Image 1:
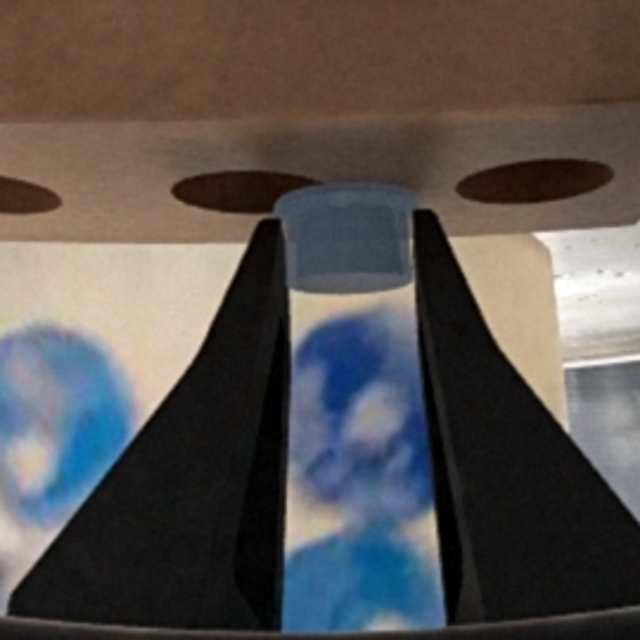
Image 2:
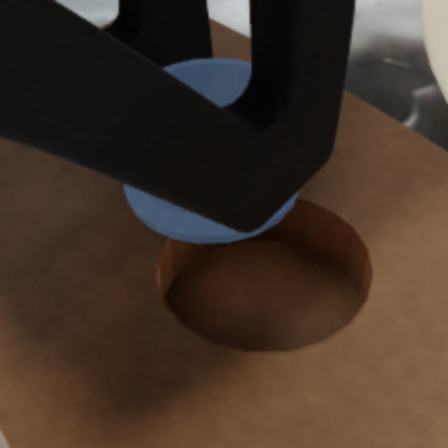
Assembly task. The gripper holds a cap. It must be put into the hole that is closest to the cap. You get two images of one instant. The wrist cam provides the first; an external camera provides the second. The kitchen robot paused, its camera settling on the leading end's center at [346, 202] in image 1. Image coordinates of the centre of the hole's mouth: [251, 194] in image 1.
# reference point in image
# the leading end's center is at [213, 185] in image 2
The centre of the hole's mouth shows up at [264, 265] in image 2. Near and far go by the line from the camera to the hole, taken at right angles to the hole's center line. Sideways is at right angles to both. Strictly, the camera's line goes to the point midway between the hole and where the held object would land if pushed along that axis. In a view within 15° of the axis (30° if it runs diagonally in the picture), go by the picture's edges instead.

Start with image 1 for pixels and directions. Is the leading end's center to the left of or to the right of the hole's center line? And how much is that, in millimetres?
14.8 mm right
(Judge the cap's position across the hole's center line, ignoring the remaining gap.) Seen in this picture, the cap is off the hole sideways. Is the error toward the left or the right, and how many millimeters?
Toward the right, 14.8 mm
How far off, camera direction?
1.9 mm too far from the camera.
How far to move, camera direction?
1.9 mm toward the camera.
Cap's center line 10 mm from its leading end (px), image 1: [349, 265]
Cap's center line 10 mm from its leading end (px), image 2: [208, 118]
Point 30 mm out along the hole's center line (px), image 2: [265, 17]
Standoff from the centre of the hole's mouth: 0.9 mm
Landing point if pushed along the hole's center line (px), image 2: [213, 190]
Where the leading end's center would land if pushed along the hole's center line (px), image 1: [346, 197]
